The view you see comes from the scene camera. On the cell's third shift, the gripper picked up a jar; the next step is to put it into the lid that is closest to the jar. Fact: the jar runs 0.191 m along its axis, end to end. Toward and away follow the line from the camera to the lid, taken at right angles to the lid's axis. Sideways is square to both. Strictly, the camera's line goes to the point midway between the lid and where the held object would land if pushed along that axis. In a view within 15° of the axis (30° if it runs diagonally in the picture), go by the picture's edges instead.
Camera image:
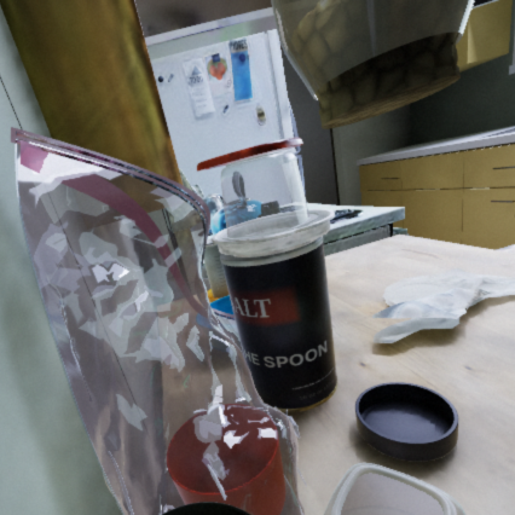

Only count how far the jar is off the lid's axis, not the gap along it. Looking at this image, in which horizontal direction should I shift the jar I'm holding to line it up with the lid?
To the right.

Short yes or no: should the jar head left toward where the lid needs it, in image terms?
No

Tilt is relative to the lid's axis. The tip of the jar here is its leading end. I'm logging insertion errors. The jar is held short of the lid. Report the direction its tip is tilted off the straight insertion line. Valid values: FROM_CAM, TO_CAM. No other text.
TO_CAM

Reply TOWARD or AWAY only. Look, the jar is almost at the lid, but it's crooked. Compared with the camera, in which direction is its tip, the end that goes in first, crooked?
TOWARD

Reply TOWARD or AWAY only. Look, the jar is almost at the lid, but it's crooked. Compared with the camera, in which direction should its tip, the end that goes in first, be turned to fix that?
AWAY

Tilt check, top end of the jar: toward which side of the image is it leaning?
Left

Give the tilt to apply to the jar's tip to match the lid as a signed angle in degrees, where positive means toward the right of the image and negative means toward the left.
-4°

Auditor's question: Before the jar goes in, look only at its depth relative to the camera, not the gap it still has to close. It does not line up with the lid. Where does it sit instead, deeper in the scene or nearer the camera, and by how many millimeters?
Nearer the camera, 18.6 mm

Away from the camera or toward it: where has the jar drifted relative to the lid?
Toward it
